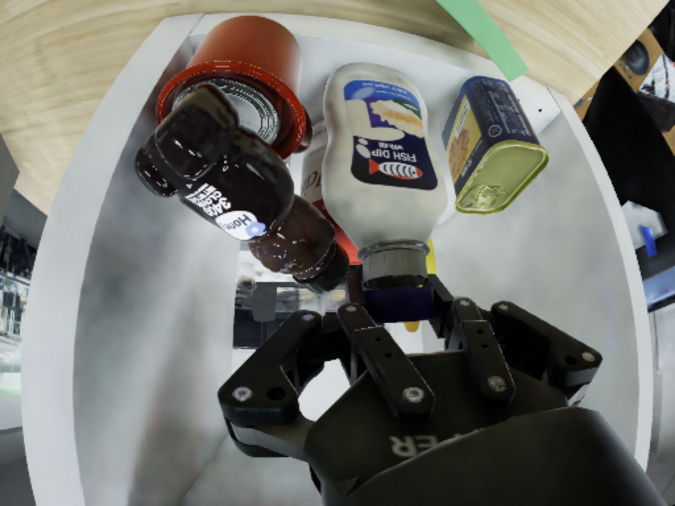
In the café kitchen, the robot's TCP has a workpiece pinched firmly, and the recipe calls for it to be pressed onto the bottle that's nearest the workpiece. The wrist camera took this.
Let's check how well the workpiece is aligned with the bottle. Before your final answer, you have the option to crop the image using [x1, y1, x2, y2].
[320, 230, 460, 370]
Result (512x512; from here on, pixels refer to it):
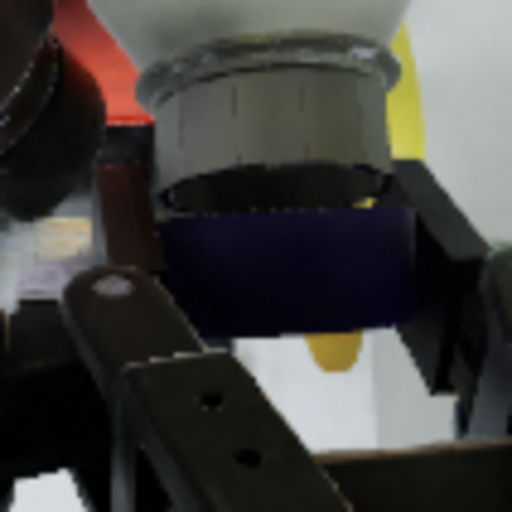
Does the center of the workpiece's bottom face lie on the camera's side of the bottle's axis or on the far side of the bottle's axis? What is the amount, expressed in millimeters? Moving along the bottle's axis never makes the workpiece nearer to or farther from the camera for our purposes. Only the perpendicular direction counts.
Unclear from this view: probably between 6.0 mm to the camera's side and 7.0 mm to the far side. I'd look again from closer, or from another side.
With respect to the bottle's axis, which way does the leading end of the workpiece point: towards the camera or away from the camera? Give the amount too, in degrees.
9.3° towards
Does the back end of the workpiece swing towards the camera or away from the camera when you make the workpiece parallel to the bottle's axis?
towards
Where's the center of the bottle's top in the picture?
(276, 193)
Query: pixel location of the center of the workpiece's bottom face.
(275, 214)
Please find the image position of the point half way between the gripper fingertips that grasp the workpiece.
(256, 214)
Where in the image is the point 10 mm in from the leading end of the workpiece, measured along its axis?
(277, 282)
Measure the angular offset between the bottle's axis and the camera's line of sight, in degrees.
76.7
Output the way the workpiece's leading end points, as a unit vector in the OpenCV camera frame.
[-0.02, -0.98, 0.18]
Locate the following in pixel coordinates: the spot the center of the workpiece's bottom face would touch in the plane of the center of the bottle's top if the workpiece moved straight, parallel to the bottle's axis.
(274, 194)
